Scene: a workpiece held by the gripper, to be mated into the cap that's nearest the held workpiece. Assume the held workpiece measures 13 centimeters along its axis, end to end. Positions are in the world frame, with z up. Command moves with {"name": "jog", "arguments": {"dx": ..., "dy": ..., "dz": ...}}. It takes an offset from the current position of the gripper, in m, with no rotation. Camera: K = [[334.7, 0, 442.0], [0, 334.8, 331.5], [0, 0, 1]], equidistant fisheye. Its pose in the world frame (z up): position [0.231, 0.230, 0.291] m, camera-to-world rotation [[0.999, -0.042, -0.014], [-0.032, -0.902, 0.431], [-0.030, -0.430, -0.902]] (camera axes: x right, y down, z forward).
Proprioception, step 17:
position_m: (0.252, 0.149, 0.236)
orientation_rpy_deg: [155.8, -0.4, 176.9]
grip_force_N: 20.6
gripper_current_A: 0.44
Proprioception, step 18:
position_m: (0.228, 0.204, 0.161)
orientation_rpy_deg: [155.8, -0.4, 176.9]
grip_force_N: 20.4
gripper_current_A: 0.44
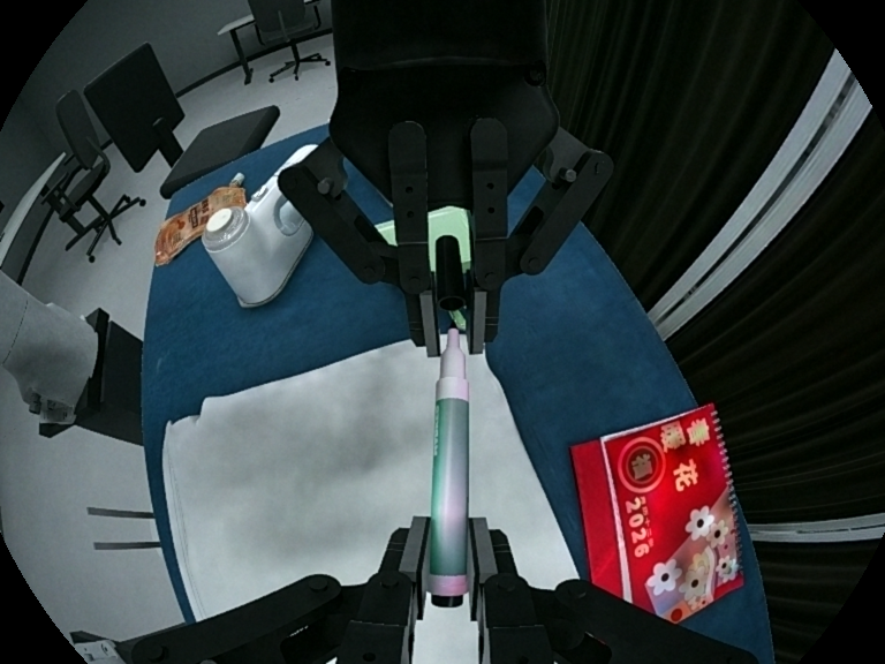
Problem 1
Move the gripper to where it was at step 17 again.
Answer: {"name": "jog", "arguments": {"dx": 0.024, "dy": -0.055, "dz": 0.075}}
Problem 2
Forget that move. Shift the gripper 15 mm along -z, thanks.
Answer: {"name": "jog", "arguments": {"dx": 0.000, "dy": 0.000, "dz": -0.015}}
